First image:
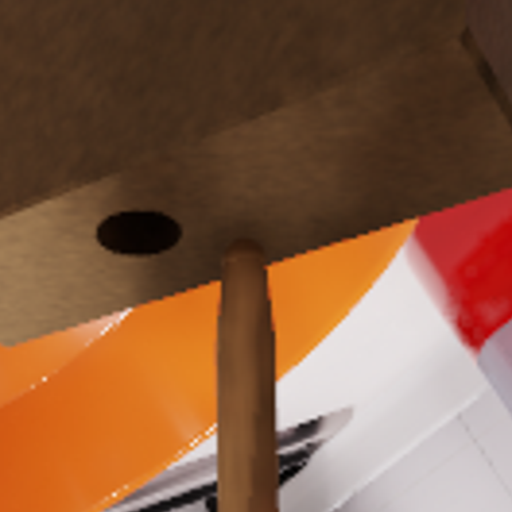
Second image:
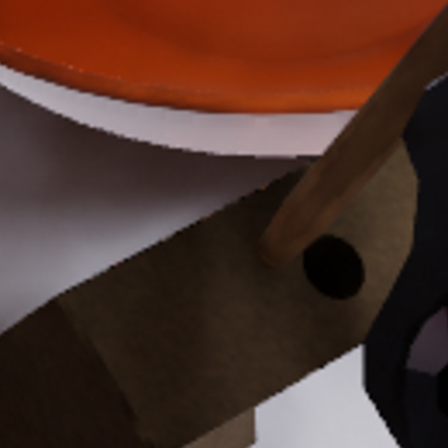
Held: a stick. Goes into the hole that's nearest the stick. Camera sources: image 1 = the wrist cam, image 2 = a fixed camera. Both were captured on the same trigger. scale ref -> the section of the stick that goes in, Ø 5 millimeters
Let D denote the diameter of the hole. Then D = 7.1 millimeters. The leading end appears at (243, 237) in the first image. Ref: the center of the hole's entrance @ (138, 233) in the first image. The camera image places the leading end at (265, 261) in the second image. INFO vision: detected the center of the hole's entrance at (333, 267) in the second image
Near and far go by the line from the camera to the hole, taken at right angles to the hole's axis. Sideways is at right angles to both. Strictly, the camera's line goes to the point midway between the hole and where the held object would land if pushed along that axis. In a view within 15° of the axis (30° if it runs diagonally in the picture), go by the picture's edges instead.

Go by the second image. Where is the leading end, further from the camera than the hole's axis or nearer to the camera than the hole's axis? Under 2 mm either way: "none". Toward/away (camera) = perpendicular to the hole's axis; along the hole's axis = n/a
Nearer
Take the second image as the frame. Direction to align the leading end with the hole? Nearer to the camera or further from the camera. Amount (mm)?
Further, 7.7 mm
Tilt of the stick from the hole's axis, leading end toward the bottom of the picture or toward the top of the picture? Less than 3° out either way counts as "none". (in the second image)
Down
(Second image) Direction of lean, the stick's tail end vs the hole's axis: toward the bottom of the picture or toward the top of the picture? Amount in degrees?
Up, 13.8°
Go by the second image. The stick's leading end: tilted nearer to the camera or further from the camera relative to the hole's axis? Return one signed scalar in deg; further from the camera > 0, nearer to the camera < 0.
-7.9
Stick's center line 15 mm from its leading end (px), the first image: (246, 423)
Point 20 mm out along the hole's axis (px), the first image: (139, 463)
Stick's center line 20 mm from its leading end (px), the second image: (366, 142)
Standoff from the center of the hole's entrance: 1.1 mm
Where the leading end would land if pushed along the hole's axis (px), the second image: (259, 265)
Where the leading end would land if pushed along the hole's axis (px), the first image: (243, 226)
